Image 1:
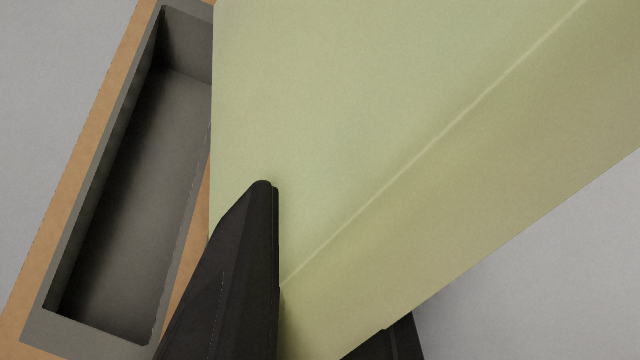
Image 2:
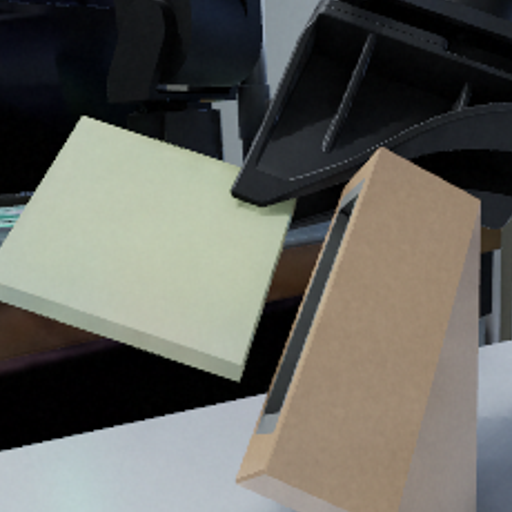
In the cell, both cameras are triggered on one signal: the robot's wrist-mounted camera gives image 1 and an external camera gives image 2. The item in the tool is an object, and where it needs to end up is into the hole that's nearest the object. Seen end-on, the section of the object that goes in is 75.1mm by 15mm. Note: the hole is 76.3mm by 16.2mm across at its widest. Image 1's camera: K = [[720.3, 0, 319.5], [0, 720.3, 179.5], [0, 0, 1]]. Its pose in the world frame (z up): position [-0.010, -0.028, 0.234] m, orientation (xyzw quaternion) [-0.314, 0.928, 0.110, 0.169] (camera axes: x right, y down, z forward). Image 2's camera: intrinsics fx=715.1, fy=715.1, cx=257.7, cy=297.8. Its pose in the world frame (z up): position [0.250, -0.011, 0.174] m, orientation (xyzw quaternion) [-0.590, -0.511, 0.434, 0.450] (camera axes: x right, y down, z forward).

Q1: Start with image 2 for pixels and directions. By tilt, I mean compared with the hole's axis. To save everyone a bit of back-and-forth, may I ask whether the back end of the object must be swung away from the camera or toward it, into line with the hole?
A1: Toward
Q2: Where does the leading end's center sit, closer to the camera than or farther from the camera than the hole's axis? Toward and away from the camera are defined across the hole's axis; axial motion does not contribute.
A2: farther
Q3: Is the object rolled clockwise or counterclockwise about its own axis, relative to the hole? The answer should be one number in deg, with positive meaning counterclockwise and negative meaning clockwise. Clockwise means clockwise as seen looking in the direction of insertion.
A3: 10
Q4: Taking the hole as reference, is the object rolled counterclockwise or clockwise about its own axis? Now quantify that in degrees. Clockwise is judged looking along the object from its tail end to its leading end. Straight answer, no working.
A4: 10 deg counterclockwise
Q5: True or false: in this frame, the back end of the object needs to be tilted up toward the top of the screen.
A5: True
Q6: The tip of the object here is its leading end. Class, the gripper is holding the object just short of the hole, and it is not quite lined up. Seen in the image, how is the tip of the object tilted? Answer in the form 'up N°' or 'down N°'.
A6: up 11°
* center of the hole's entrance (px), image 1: [156, 144]
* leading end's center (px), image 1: [249, 165]
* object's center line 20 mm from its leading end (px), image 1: [316, 87]
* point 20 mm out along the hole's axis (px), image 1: [174, 63]
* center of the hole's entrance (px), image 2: [312, 300]
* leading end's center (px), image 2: [271, 278]
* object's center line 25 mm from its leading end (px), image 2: [196, 257]
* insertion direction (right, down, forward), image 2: [0.89, 0.44, 0.15]
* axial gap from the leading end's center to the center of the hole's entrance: 11.2 mm
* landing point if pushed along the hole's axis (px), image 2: [302, 293]
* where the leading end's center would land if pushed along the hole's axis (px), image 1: [234, 204]
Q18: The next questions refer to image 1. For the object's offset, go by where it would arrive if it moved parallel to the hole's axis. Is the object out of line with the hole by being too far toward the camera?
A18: Yes
